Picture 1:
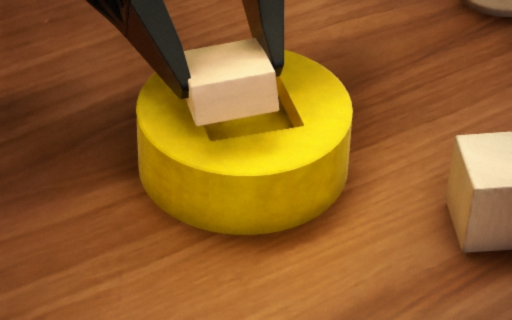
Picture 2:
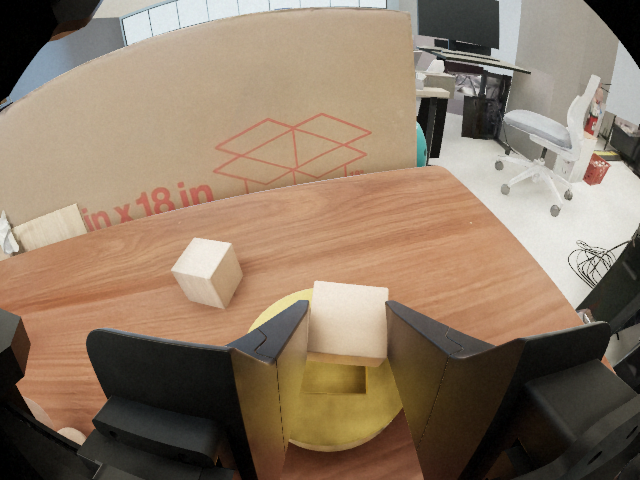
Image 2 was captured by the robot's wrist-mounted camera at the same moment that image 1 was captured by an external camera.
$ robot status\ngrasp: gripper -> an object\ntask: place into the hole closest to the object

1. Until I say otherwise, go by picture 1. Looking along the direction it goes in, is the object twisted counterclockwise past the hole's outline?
No.
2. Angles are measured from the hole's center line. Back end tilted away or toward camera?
away
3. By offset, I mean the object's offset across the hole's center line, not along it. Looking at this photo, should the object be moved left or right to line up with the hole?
It should be moved right.
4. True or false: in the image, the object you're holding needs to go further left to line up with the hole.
False
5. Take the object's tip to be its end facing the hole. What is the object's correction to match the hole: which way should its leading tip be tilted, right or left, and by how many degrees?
Left, 7 degrees
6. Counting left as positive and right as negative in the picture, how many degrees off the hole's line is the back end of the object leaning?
7°
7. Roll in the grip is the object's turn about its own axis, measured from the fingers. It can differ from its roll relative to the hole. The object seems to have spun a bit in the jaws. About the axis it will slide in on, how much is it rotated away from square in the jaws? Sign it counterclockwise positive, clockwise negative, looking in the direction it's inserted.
-6°
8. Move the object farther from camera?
Yes
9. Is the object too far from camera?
No
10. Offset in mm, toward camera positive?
9.3 mm
